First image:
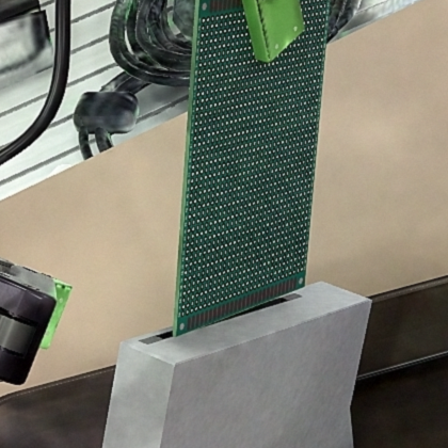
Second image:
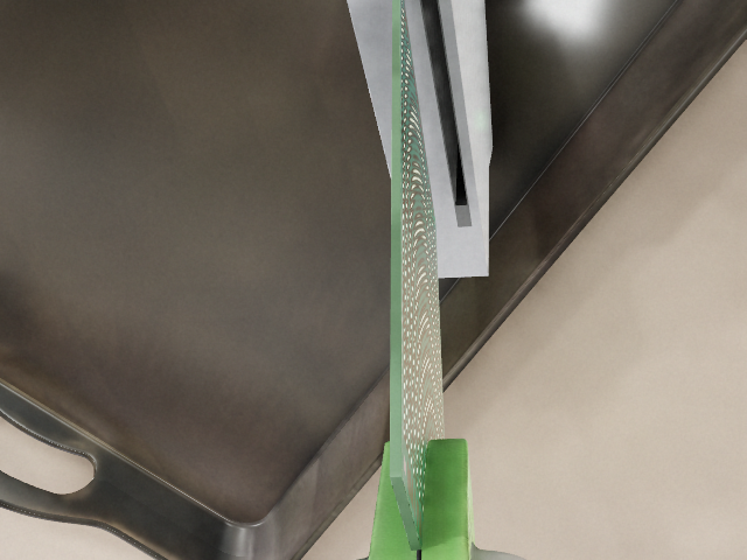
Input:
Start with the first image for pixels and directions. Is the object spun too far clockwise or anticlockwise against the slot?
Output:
clockwise
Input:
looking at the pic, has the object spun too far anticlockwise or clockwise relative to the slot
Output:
clockwise
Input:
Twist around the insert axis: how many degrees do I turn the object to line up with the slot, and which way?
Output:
2°, counterclockwise
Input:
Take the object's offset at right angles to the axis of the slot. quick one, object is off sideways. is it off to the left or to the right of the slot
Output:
to the right
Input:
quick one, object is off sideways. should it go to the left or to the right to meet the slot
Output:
to the left
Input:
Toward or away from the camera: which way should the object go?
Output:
Away from the camera
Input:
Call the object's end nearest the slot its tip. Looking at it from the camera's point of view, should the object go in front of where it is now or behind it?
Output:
behind
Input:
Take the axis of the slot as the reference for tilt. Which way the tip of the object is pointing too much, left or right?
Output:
It points too much to the right.
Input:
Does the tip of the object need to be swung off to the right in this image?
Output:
No.
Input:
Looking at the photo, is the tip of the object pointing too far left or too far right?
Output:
It's pointing too far right.
